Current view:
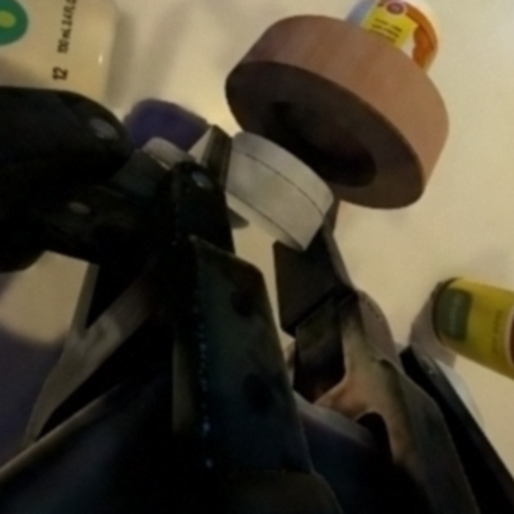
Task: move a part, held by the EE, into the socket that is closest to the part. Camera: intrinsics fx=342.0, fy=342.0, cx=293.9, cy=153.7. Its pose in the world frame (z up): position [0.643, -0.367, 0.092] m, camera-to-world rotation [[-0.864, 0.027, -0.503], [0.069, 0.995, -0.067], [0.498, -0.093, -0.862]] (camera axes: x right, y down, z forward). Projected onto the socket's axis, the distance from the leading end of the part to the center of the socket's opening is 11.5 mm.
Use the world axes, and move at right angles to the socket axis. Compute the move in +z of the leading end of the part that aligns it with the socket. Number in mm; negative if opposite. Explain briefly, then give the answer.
Move right ≈ 5.0 mm, along [-0.70, 0.60, 0.38]
Move away from the camera ≈ -2.7 mm, along [-0.29, 0.25, -0.92]
z: 5.0 × 0.38 + -2.7 × -0.92 = 4.4 mm
Answer: 4.4
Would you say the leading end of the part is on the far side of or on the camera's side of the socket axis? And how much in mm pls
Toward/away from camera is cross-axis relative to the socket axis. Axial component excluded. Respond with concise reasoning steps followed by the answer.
Leading end at (282, 169), socket at (314, 148)
Gap along the axis ≈ 11.5 mm
Pushed straight in, it lands at (300, 142)
Its miss has a component of 3.4 px away from the camera
Scale that way ≈ 1.26 px/mm
Offset = 3.4 / 1.26 = 2.7 mm
Answer: 2.7 mm to the far side
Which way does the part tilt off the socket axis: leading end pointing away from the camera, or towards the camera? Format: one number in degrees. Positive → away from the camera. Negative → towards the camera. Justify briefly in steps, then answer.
Leading end at (282, 169)
10 mm back along its center line: (264, 195)
If it were straight, that would be at (265, 195)
The difference has a component of 0.5 px away from the camera
At about 0.77 px/mm, that's 0.5 / 0.77 = 0.6 mm
Its back end leans asin(0.6 / 10) = 3° that way, so its leading end points towards the camera
Answer: -3
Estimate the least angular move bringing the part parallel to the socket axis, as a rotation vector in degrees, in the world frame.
[3, -3, 0]
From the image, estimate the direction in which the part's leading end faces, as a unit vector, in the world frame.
[-0.65, -0.76, 0.07]
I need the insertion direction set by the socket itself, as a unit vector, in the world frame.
[-0.65, -0.76, 0.00]
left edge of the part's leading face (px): (234, 136)
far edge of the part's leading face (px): (276, 181)
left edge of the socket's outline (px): (259, 112)
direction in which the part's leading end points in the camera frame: [0.54, -0.78, 0.31]
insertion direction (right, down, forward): [0.51, -0.77, 0.38]
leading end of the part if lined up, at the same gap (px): (297, 176)
